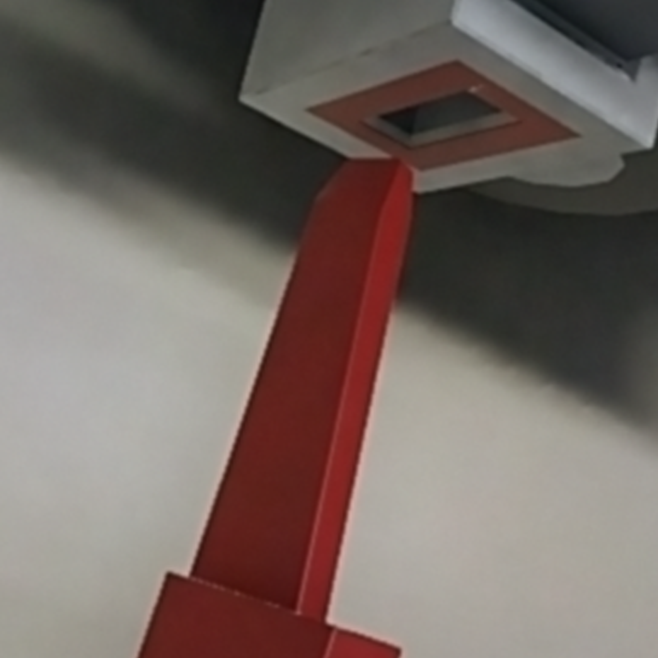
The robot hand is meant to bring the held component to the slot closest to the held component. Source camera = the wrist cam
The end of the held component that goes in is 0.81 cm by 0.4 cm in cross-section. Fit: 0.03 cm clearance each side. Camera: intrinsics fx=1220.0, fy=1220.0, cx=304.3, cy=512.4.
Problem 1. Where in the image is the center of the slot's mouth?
(437, 120)
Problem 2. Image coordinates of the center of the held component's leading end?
(379, 163)
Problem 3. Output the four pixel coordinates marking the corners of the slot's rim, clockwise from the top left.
(368, 120), (468, 94), (512, 121), (410, 144)
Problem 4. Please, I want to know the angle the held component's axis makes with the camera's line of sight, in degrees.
69 degrees
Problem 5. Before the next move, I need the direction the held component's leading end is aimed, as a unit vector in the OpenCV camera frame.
[0.31, -0.95, 0.08]
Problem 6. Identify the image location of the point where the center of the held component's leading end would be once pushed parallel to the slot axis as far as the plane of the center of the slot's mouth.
(398, 96)
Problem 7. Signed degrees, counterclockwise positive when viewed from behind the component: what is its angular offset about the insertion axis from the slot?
-16
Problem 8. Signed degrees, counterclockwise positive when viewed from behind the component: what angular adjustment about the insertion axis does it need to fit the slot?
+16
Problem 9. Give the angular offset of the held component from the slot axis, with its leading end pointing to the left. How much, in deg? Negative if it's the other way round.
-3
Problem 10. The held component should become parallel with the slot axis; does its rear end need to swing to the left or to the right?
Right
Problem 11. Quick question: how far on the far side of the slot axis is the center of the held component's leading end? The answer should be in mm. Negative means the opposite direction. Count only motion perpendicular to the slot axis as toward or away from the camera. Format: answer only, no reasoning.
-2.7
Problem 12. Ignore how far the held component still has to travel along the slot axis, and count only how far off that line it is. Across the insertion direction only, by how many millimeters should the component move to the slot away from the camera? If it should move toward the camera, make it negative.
+2.7 mm
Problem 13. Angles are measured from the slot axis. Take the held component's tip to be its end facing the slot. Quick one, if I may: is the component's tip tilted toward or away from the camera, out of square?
Away
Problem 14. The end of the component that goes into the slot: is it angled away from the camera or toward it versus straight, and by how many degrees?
Away from the camera, 2°
